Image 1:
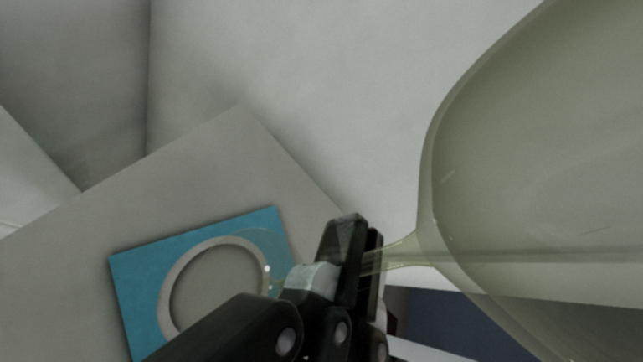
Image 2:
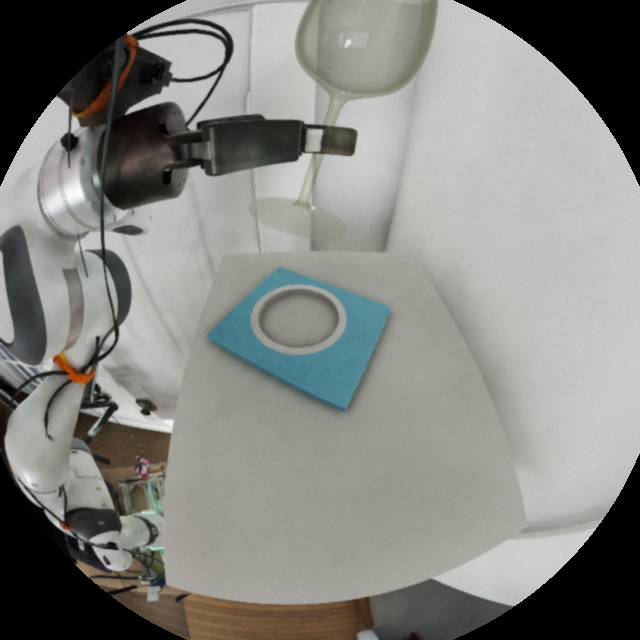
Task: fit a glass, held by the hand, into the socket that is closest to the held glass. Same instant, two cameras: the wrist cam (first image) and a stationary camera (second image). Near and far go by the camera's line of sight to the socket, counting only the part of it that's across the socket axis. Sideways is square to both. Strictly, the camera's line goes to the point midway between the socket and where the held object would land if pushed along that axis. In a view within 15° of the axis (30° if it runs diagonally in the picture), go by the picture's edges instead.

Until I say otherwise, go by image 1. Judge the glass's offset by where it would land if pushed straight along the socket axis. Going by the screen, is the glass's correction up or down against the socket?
The correction is down on the screen.

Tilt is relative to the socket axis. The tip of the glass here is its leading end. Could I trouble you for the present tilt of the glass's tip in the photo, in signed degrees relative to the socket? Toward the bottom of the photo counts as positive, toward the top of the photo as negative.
+14.8°

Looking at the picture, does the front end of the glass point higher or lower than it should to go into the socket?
lower

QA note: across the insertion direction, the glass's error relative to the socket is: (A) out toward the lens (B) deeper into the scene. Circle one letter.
A

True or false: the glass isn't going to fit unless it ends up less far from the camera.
False

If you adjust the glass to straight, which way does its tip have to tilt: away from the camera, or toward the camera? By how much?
Away from the camera, 2.0 degrees

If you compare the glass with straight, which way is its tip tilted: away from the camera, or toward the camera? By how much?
Toward the camera, 2.0 degrees

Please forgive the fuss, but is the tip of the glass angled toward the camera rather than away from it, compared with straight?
Yes
